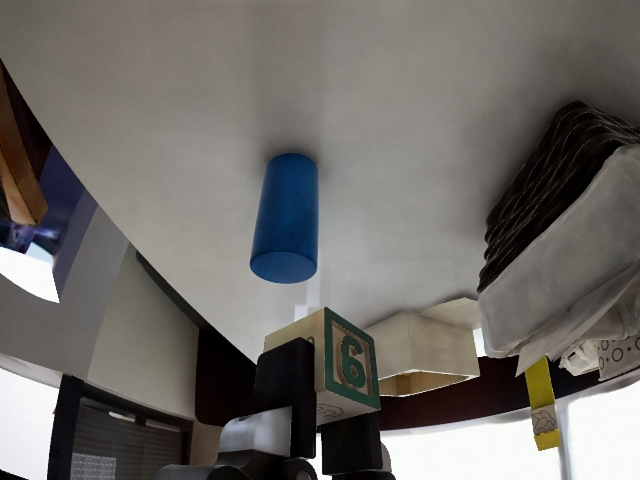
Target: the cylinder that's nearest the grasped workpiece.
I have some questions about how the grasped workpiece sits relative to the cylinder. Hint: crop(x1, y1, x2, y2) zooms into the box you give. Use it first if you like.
crop(180, 180, 440, 440)
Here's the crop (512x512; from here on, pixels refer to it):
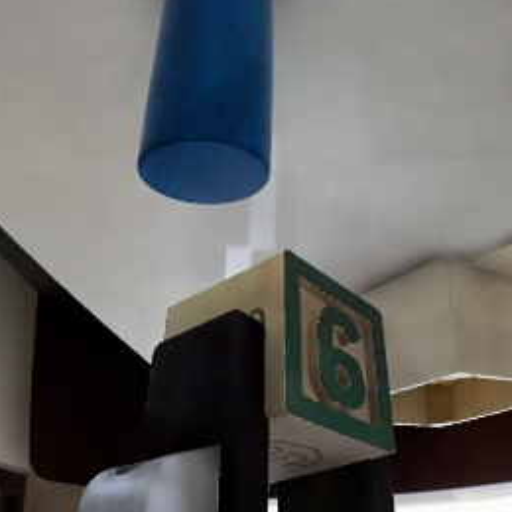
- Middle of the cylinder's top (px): (203, 176)
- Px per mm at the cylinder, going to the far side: 2.4
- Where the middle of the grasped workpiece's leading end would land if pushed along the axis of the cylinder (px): (276, 180)
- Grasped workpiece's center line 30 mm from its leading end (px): (275, 454)
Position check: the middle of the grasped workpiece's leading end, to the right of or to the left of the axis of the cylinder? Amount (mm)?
Right, 16 mm
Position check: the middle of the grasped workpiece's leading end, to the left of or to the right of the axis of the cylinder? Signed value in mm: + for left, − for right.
-16
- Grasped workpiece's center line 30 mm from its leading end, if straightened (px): (274, 461)
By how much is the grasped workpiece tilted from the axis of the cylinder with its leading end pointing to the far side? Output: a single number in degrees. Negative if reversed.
11.8
